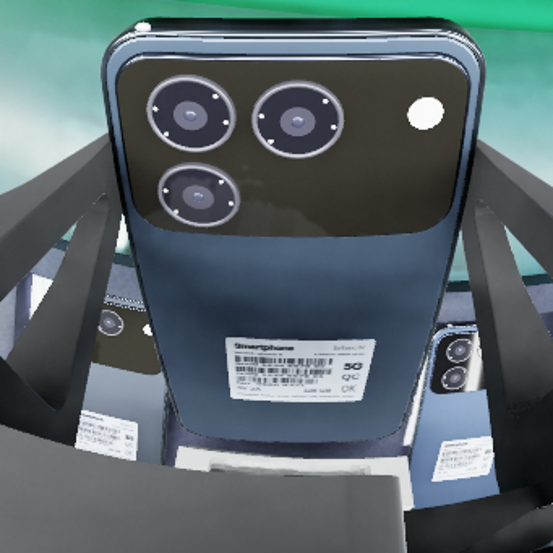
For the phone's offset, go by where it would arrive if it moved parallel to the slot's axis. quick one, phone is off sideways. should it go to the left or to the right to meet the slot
to the right

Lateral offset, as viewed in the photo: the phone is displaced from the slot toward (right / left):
Left

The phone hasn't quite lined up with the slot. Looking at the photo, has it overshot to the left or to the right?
It has overshot to the left.

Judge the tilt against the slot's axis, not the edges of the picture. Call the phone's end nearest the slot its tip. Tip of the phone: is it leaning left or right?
Right.

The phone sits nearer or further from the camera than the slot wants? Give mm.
Nearer, 16.4 mm.

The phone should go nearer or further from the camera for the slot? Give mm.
Further, 16.4 mm.

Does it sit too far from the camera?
No.
